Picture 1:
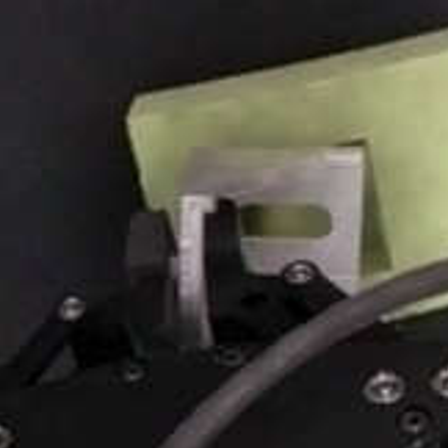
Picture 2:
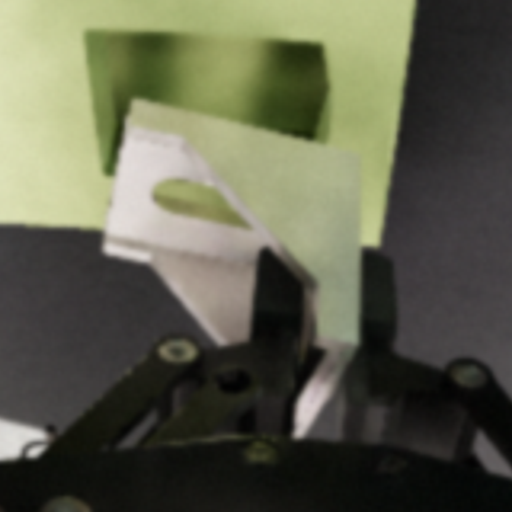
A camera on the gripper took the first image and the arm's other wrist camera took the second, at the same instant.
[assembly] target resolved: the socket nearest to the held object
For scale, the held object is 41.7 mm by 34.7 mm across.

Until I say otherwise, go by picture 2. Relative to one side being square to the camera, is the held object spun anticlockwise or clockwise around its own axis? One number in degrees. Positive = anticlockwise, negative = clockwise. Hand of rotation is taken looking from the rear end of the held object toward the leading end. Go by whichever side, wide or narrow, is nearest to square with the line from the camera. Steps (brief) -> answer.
Across its leading end, its midline runs from (132, 160) to (327, 203)
Square to the camera, that would run from (131, 169) to (330, 194)
So it's rolled about 8° clockwise
Answer: -8

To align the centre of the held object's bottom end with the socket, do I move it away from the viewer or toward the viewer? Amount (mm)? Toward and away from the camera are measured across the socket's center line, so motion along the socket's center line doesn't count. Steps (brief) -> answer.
Picture 2: leading end at (230, 181), socket at (210, 113)
Picture 1: leading end at (271, 214), socket at (294, 224)
Let g be the gap along the axis, d the offset away from picture 2's camera, and s the offset to the right in picture 2
s ≈ 5.3 mm
In picture 2 it looks 11.5 mm out along the axis: 0.68 g + 0.73 d - 0.02 s = 11.5
In picture 1 it looks -3.4 mm out along the axis: 0.36 g - 0.93 d - 0.09 s = -3.4
Solving: g = 9.7 mm, d = 6.9 mm
Answer: Toward, 6.9 mm

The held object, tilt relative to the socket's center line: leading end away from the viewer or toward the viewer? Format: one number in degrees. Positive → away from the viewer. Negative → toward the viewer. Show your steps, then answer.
If it were straight, the held object would be seen about 46° from end-on
It's seen about 48° from end-on
Its rear end leans 48 - 46 = 2° away from the viewer, so its leading end points toward the viewer
Answer: -2

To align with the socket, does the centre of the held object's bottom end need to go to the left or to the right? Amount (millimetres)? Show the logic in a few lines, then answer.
Leading end at (230, 181), socket at (210, 113)
Gap along the axis ≈ 9.6 mm
Pushed straight in, it lands at (235, 144)
Its miss has a component of 29.2 px to the right
Scale that way ≈ 5.49 px/mm
Offset = 29.2 / 5.49 = 5.3 mm
Answer: Left, 5.3 mm

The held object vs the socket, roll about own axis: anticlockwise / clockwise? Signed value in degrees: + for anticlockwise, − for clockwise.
-13

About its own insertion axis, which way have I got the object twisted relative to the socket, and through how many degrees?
Clockwise, through 13 degrees.

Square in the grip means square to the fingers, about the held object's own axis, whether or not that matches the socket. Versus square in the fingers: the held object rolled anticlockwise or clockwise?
Clockwise
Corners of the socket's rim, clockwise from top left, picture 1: (190, 174), (366, 137), (393, 269), (223, 305)
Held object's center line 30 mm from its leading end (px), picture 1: (278, 261)
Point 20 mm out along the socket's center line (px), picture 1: (300, 255)
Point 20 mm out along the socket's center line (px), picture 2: (197, 193)
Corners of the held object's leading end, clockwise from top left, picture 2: (135, 145), (333, 189), (321, 217), (129, 174)
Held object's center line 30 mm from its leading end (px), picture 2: (213, 319)
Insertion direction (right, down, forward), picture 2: [0.10, -0.79, 0.61]
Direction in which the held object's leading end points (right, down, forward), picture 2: [0.10, -0.80, 0.59]
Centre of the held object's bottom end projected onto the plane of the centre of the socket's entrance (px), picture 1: (269, 201)

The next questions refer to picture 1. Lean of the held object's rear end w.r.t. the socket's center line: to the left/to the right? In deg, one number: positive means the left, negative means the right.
0
